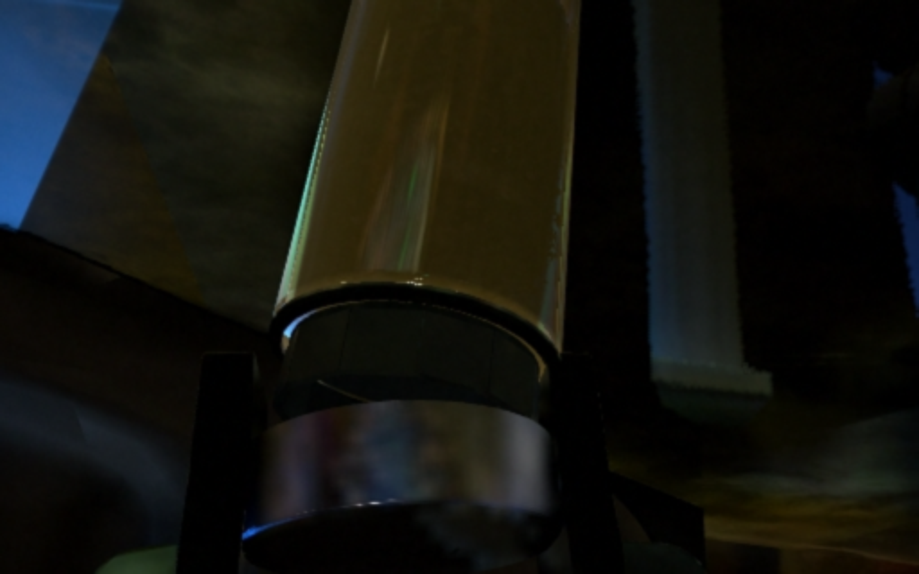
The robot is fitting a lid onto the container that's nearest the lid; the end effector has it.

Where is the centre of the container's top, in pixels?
(404, 426)

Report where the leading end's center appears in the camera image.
(400, 458)

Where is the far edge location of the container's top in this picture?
(398, 468)

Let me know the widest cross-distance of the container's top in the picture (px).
265 px

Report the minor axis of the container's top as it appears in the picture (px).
97 px

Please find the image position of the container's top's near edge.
(413, 372)

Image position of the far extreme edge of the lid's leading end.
(393, 502)

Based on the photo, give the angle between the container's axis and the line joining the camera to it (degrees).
69 degrees

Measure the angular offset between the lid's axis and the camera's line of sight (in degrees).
71 degrees

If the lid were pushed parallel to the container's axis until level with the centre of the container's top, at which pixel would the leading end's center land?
(404, 431)

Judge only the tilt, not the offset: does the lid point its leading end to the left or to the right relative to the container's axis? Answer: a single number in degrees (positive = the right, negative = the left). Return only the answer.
-10

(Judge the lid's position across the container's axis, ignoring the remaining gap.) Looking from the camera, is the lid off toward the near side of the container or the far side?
Far side
